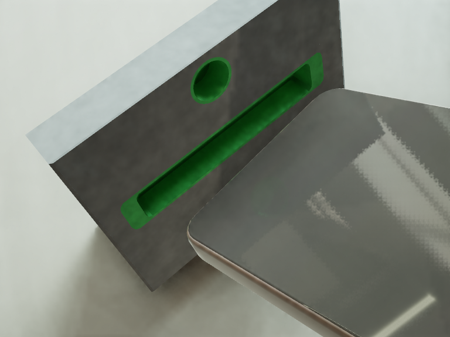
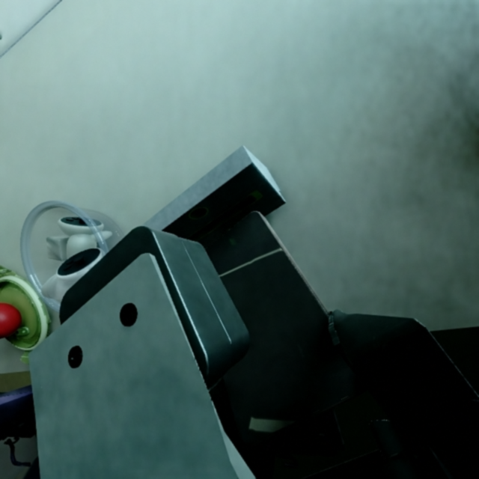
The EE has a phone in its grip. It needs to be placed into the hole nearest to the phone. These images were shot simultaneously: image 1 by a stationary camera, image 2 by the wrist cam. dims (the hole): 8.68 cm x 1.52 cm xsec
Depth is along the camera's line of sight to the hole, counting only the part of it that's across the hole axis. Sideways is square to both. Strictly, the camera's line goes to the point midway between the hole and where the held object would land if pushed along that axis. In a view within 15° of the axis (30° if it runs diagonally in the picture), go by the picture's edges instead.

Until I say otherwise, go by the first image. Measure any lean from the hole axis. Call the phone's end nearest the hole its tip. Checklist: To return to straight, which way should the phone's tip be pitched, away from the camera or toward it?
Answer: The tip should be pitched 13° toward the camera.
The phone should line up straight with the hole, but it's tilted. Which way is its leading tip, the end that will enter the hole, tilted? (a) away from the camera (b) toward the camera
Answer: a
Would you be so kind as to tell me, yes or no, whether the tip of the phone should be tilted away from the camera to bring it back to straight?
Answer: No
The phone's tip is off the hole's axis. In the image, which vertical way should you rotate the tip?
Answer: Up
